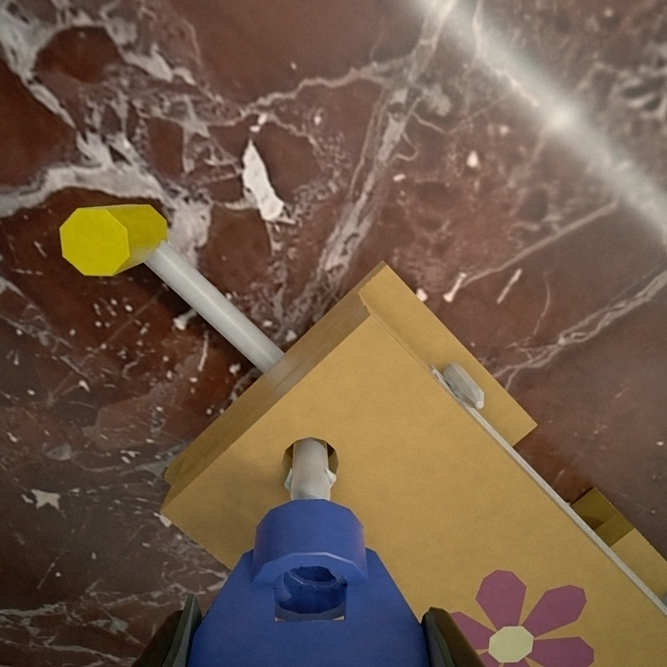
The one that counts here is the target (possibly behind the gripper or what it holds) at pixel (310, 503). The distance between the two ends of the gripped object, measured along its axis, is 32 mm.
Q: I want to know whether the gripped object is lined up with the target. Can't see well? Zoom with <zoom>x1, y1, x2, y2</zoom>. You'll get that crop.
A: <zoom>150, 400, 410, 660</zoom>
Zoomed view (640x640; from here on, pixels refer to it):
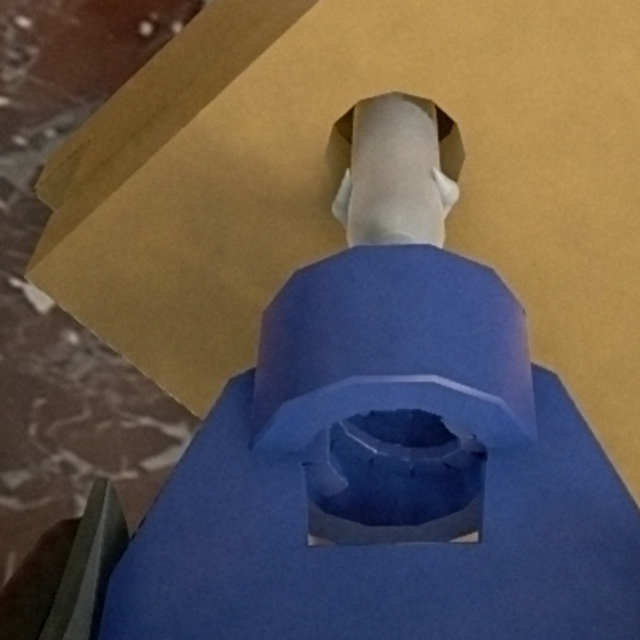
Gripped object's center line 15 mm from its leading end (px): (393, 505)
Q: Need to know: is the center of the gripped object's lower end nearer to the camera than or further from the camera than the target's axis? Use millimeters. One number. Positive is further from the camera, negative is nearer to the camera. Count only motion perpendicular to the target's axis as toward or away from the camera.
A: -3
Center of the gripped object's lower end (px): (394, 328)
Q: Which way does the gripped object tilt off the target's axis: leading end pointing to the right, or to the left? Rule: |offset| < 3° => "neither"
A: neither
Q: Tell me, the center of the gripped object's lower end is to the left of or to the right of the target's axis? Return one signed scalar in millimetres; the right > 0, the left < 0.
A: 0
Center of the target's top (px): (396, 256)
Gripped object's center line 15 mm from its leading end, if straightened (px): (394, 462)
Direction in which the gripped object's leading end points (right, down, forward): [-0.03, -0.52, 0.85]
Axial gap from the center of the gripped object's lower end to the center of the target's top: 14 mm
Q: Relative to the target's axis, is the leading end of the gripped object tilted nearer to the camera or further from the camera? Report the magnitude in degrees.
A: Nearer, 16°
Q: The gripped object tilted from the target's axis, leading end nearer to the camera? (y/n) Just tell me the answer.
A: Yes
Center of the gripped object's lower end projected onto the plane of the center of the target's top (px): (393, 231)
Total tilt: 16°
